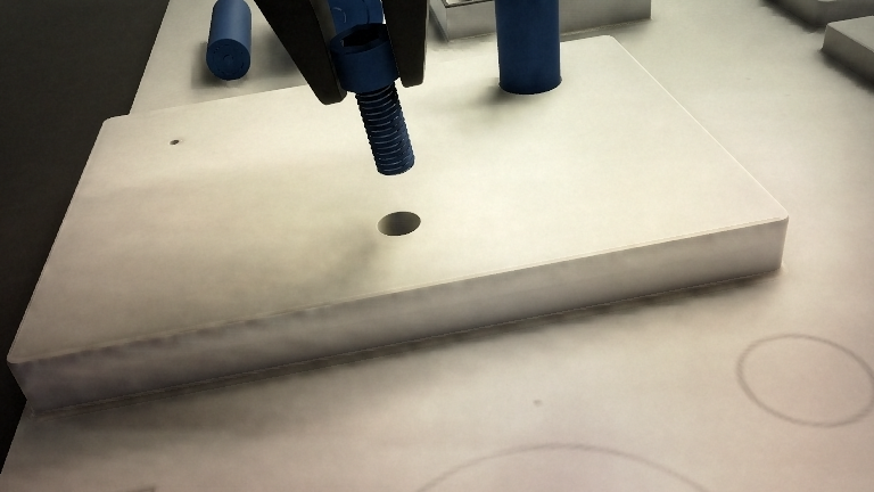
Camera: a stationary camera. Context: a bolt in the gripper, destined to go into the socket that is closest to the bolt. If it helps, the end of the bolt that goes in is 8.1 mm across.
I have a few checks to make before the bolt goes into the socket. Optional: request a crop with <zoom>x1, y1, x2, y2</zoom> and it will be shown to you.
<zoom>290, 0, 550, 260</zoom>
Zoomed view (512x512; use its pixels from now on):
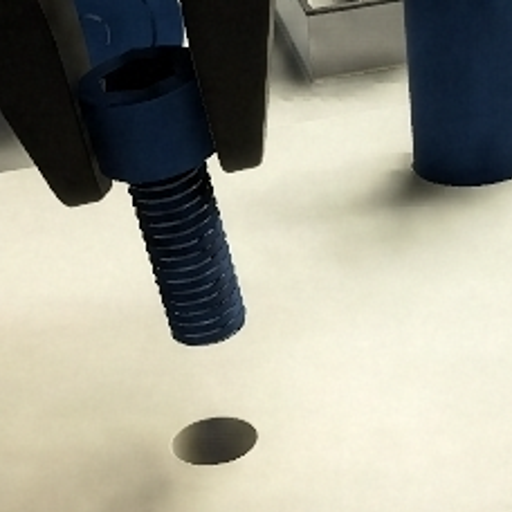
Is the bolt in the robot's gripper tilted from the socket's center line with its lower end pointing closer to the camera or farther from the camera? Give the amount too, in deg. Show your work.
If it were straight, the bolt would be seen about 61° from end-on
It's seen about 58° from end-on
Its rear end leans 61 - 58 = 3° closer to the camera, so its lower end points farther from the camera
Final answer: 3 deg farther
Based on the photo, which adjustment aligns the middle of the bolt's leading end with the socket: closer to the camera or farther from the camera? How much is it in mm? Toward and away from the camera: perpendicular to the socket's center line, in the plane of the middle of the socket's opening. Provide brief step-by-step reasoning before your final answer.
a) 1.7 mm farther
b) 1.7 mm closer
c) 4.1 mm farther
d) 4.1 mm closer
Lower end at (209, 326), socket at (214, 440)
Gap along the axis ≈ 11.3 mm
Pushed straight in, it lands at (224, 417)
Its miss has a component of 20.5 px farther from the camera
Scale that way ≈ 5.01 px/mm
Offset = 20.5 / 5.01 = 4.1 mm
Final answer: d
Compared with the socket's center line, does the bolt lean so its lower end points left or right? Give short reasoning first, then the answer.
Lower end at (209, 326)
20 mm back along its center line: (161, 155)
If it were straight, that would be at (181, 146)
The difference has a component of 21.6 px left
At about 10.36 px/mm, that's 21.6 / 10.36 = 2.1 mm
Its rear end leans asin(2.1 / 20) = 6° that way, so its lower end points right
Final answer: Right
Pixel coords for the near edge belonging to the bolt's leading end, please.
(213, 347)
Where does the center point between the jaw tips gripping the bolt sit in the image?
(179, 179)
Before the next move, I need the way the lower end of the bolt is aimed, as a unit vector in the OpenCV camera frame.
[0.20, 0.76, 0.61]
